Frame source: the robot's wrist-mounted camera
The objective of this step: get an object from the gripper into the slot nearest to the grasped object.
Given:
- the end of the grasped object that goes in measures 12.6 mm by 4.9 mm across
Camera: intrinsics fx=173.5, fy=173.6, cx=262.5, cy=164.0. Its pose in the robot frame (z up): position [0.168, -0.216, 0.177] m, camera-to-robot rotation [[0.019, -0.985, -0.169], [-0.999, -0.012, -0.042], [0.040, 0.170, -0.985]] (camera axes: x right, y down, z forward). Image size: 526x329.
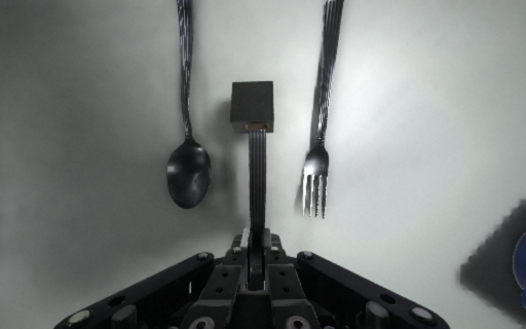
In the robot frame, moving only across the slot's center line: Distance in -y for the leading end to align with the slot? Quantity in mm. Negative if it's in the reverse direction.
-0.2

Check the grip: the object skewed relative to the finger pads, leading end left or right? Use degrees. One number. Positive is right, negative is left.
0.2

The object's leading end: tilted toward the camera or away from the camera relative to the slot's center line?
Toward

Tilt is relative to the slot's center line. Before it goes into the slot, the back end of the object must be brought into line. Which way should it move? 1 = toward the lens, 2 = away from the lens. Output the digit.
1

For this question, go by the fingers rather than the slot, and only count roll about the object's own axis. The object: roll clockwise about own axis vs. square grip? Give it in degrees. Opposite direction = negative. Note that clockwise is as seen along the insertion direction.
4.8

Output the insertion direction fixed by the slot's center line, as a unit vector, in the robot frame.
[0.88, 0.00, -0.48]

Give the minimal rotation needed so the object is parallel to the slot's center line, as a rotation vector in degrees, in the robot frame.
[0, 35, -1]

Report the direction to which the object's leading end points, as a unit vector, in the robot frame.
[0.99, 0.01, 0.10]

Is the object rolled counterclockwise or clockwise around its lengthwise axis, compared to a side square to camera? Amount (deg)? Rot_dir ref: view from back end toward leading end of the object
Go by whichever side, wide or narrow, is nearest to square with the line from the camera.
Clockwise, 3.8°

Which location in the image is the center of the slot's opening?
(257, 126)

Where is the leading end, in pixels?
(257, 129)

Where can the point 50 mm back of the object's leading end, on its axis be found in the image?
(257, 194)

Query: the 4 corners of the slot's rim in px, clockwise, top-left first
(246, 124), (267, 123), (267, 128), (247, 129)

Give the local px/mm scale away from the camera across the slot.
0.8

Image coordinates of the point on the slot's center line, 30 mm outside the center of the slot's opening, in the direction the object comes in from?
(256, 167)

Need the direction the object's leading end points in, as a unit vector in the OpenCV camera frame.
[0.01, -0.96, -0.27]

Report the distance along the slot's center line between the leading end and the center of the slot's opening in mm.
2.0 mm
